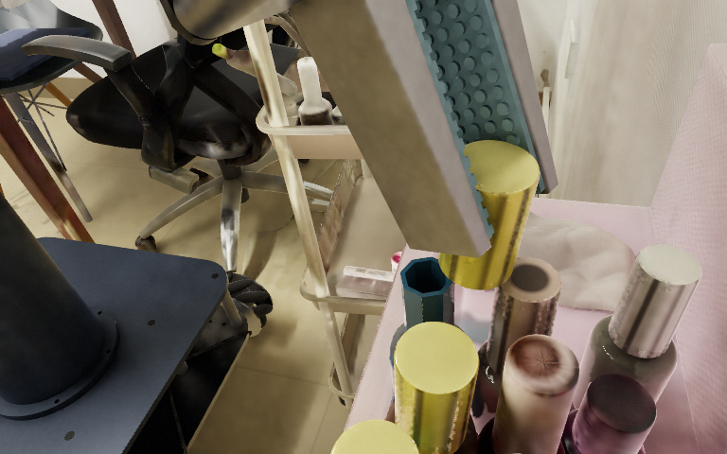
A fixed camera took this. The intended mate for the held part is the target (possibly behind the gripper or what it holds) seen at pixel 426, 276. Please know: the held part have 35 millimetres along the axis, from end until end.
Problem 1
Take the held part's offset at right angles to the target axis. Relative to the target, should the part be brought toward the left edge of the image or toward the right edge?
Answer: It should be brought toward the left edge.
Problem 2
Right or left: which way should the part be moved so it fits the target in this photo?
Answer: left
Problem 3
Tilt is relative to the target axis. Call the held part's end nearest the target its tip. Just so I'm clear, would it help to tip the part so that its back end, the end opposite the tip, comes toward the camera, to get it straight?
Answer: No
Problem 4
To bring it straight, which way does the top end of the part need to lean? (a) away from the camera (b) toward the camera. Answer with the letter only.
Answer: a
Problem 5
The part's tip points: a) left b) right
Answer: a
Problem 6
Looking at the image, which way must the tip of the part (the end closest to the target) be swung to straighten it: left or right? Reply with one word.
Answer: right
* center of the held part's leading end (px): [475, 261]
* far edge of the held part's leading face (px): [474, 234]
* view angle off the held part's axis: 41°
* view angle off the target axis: 42°
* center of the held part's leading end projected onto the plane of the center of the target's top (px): [474, 275]
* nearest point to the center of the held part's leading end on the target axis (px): [426, 262]
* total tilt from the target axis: 6°
